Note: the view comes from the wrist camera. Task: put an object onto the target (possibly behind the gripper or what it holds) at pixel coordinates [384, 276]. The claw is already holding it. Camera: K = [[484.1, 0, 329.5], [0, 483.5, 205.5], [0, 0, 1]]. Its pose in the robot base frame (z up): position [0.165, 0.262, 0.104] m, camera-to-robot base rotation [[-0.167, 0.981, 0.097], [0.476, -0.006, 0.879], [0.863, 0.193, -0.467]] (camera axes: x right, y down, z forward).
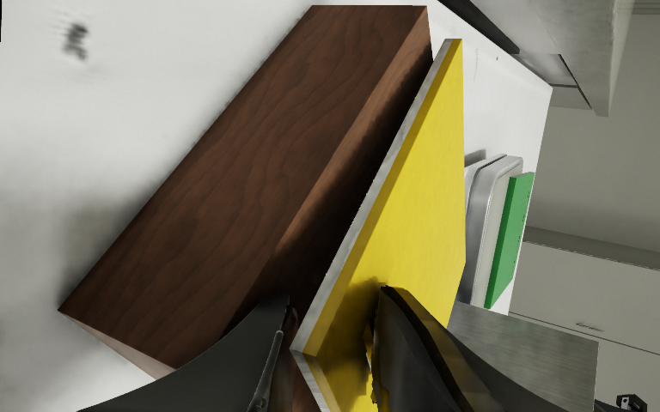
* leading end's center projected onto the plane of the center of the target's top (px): (385, 277)
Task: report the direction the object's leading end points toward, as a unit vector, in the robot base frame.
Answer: [0.05, -0.06, -1.00]
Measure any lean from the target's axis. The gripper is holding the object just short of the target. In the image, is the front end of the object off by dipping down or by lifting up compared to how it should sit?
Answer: down
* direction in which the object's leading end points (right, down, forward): [-0.90, -0.15, 0.41]
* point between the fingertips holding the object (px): (337, 325)
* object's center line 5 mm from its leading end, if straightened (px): (422, 287)
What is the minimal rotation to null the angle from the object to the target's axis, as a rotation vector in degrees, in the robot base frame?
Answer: [4, 3, 0]
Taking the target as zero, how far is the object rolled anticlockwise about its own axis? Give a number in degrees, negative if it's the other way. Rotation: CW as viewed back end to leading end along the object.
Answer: -6
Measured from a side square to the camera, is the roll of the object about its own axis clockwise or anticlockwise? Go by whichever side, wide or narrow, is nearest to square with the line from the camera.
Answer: clockwise
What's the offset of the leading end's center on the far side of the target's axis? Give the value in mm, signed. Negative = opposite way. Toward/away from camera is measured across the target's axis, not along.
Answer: 1.2
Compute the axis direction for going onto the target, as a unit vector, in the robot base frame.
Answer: [0.00, 0.00, -1.00]
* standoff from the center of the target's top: 8.9 mm
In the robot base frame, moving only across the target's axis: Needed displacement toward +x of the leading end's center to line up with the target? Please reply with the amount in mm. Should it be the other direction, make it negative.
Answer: -0.5
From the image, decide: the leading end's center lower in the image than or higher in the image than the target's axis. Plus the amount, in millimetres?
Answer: lower, 0.2 mm
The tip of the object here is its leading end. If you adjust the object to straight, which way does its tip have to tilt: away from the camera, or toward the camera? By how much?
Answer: Away from the camera, 3 degrees
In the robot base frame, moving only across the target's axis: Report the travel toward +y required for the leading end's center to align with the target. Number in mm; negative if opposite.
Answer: -1.1
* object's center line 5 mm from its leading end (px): (422, 286)
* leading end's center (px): (408, 283)
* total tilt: 5°
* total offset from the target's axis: 1.2 mm
